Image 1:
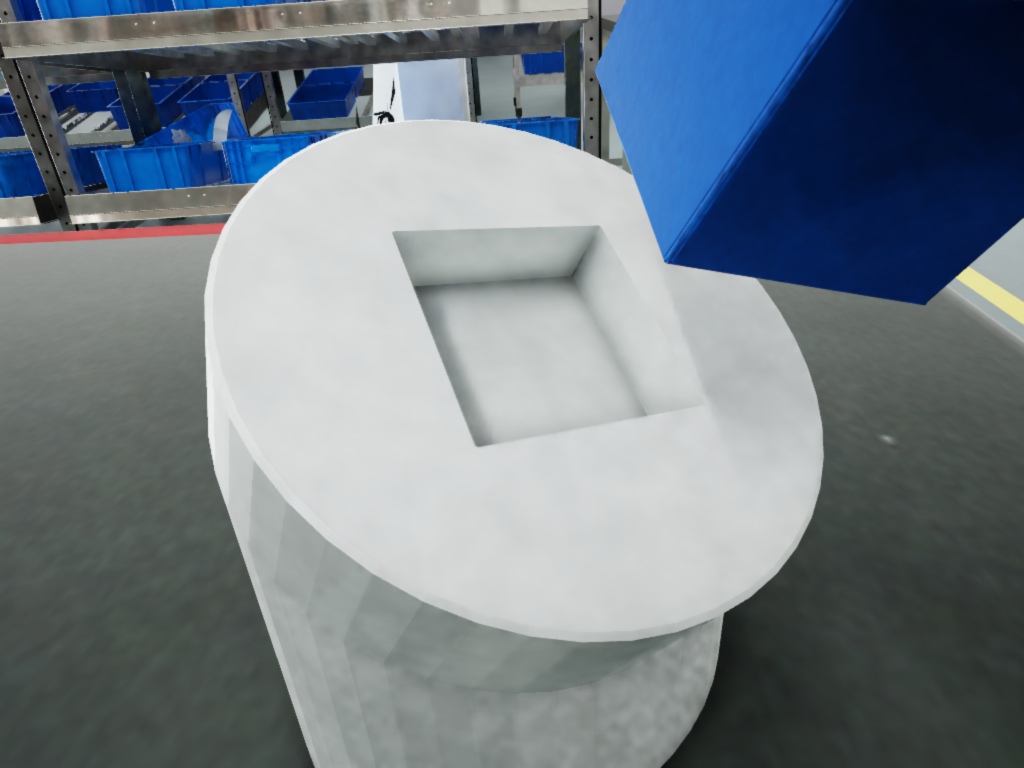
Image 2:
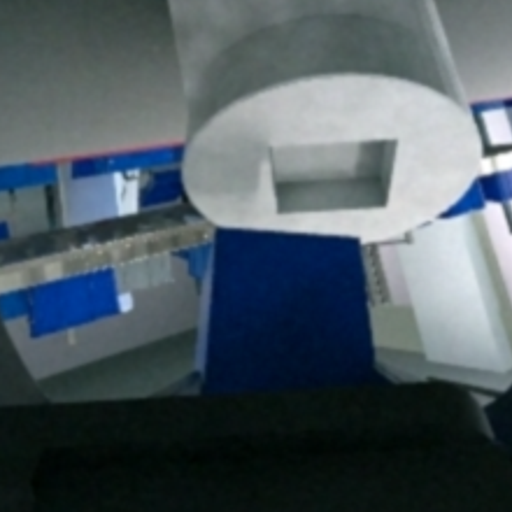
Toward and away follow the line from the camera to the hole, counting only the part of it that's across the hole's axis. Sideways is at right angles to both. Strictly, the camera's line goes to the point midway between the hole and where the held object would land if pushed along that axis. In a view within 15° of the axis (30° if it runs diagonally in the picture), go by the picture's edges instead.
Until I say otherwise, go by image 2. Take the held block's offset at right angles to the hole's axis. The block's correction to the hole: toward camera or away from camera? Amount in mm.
Away from camera, 3 mm.

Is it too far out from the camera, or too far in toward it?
Too far in toward the camera, 3 mm.

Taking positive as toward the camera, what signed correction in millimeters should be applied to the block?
-3 mm

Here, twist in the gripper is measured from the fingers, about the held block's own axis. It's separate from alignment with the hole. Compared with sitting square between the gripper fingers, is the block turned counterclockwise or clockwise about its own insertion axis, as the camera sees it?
Clockwise

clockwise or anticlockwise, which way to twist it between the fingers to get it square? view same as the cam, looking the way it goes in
anticlockwise

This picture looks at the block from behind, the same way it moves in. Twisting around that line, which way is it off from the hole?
Clockwise.

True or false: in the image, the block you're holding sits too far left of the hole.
True

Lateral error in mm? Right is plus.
-22 mm
